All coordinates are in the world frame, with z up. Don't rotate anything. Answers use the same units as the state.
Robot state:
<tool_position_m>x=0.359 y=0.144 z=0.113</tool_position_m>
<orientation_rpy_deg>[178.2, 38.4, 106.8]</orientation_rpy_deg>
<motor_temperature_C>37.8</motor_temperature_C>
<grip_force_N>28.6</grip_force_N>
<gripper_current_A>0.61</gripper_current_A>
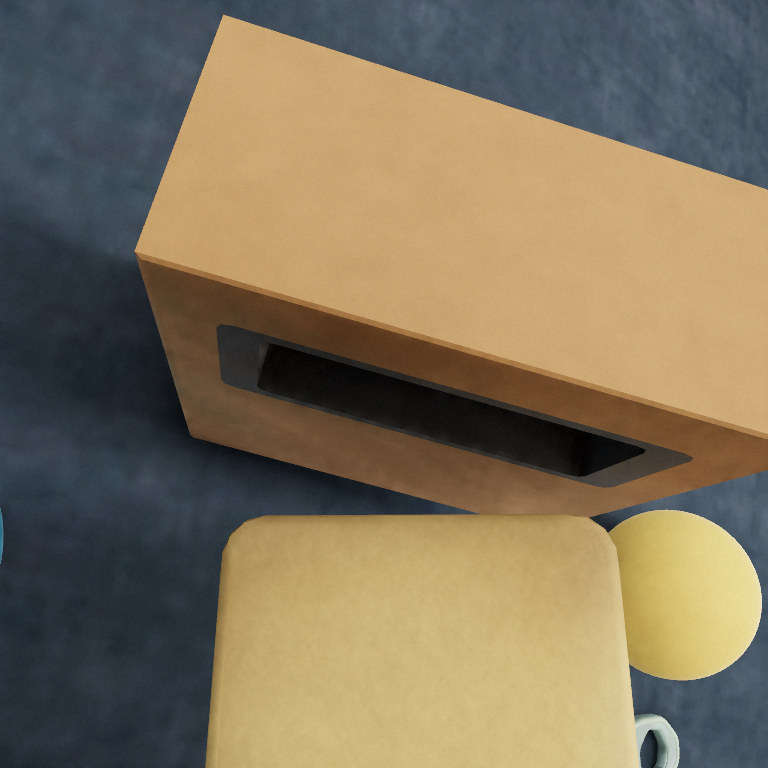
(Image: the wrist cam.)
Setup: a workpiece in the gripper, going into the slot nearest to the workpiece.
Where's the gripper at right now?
x=0.359 y=0.144 z=0.113

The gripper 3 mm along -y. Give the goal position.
x=0.359 y=0.141 z=0.113
